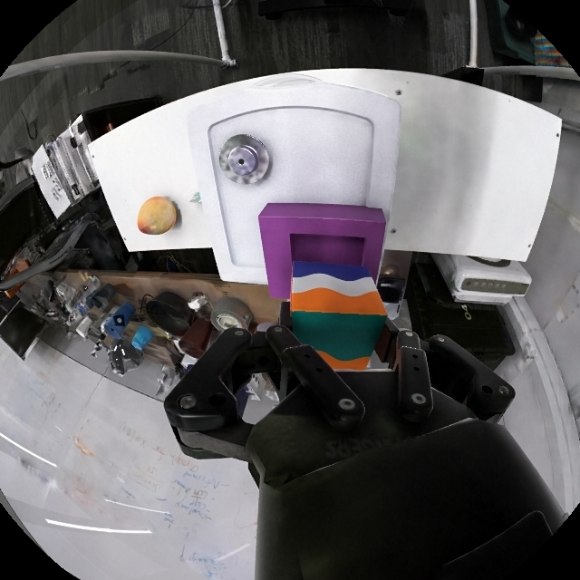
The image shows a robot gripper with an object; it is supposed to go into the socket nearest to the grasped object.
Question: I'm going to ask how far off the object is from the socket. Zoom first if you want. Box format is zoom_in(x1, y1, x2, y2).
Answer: zoom_in(250, 190, 450, 390)
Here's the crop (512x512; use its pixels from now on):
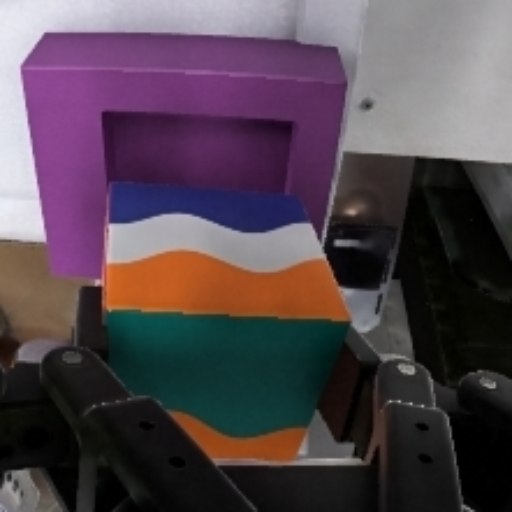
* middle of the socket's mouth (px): (197, 196)
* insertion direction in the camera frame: [0.19, -0.65, 0.73]
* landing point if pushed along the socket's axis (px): (200, 212)
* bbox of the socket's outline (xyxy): [100, 110, 298, 271]
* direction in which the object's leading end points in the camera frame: [0.03, -0.58, 0.82]
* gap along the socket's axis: 27 mm

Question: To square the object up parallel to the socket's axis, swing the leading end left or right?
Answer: right

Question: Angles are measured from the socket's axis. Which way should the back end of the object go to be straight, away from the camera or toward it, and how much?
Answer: Away from the camera, 7 degrees.

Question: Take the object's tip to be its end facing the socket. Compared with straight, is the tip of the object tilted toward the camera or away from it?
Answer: The tip is tilted 7° away from the camera.
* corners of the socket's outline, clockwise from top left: (100, 110), (298, 121), (278, 271), (112, 258)
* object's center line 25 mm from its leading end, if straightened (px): (185, 324)
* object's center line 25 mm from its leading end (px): (201, 318)

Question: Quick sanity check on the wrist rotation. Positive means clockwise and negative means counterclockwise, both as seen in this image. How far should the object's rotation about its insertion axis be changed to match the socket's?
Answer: -6°

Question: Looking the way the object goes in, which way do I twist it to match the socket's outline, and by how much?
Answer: Counterclockwise, 6°

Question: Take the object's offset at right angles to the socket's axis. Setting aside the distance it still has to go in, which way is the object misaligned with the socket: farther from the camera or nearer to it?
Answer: Farther

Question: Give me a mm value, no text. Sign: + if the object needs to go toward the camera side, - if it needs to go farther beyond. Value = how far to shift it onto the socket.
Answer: 7
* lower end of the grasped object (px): (193, 265)
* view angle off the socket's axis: 36°
